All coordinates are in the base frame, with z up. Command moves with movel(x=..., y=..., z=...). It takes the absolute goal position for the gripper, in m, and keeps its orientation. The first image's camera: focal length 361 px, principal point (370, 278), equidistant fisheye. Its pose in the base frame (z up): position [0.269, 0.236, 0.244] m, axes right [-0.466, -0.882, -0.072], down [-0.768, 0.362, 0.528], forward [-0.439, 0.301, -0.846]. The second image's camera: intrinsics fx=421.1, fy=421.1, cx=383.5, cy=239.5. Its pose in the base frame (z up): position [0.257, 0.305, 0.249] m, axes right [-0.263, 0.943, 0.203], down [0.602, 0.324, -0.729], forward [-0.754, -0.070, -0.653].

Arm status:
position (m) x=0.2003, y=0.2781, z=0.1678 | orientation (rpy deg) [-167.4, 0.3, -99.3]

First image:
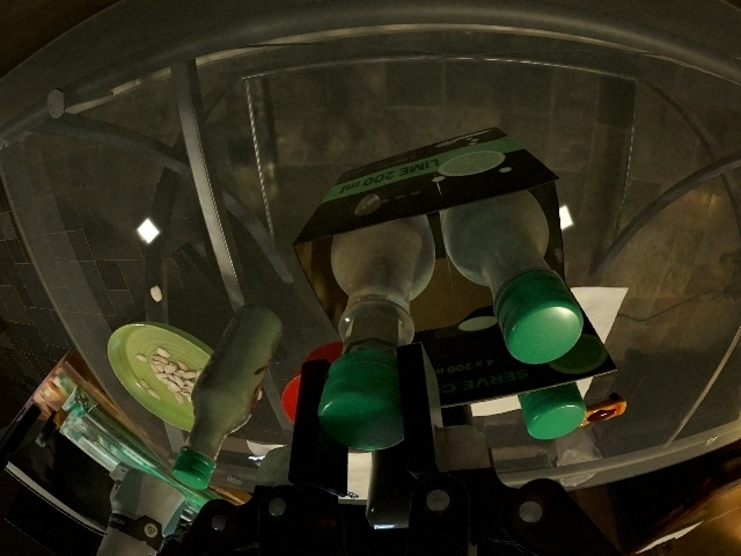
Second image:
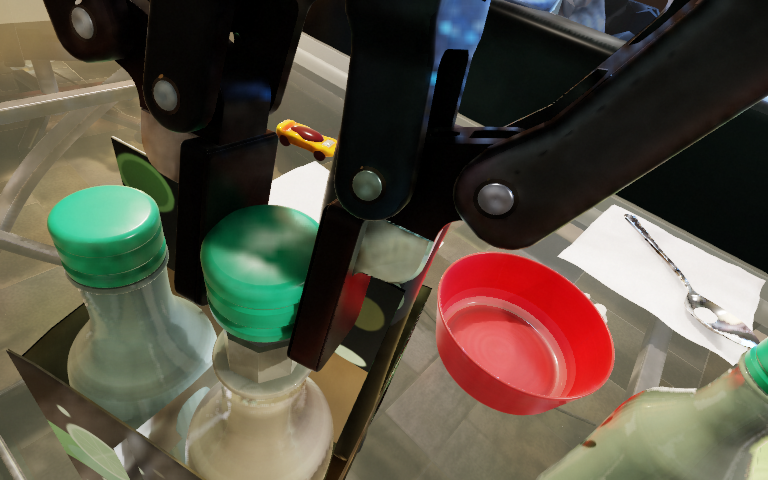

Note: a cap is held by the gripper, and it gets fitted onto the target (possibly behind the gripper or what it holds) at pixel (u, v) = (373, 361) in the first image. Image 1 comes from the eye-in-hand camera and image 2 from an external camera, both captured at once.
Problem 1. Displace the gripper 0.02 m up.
movel(x=0.2003, y=0.2781, z=0.1878)
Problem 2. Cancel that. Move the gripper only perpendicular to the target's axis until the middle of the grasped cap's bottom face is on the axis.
movel(x=0.2003, y=0.2776, z=0.1678)
